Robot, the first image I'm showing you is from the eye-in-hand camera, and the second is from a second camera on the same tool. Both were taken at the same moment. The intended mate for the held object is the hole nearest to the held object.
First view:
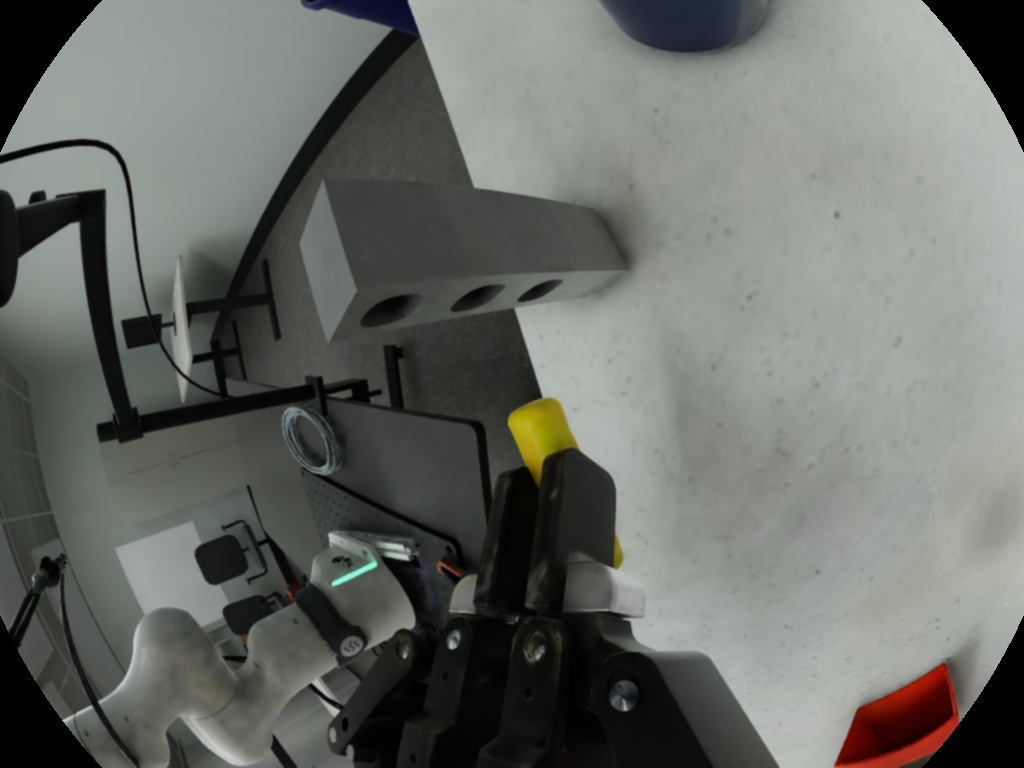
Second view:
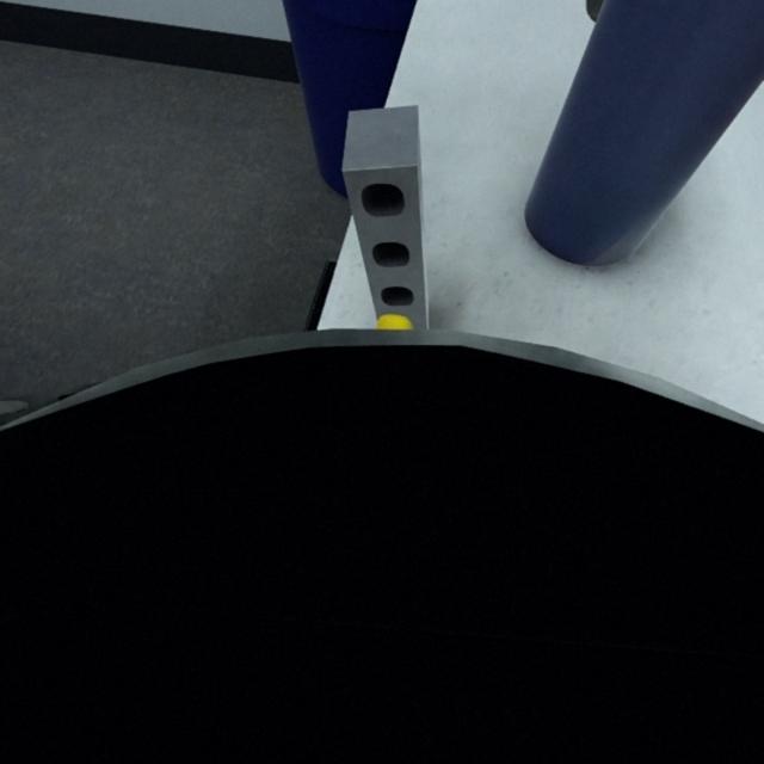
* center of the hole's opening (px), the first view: (478, 298)
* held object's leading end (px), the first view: (529, 403)
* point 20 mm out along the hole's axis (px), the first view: (507, 363)
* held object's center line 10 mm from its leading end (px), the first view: (545, 439)
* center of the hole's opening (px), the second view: (390, 255)
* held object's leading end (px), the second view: (395, 320)
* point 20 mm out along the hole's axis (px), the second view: (389, 296)
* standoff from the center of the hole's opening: 0.0320 m
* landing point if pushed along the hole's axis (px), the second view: (398, 251)
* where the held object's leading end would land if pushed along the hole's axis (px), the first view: (479, 293)

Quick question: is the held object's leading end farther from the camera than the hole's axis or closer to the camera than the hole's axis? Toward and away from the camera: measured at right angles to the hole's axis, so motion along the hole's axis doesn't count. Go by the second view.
closer

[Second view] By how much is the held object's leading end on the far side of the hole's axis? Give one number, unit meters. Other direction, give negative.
-0.0022

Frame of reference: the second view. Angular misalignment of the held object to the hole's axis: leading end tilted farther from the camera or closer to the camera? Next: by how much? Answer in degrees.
closer, 4°

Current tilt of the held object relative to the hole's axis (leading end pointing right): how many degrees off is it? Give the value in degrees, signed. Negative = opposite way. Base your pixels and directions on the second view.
+3

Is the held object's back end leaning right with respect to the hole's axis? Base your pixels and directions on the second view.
no
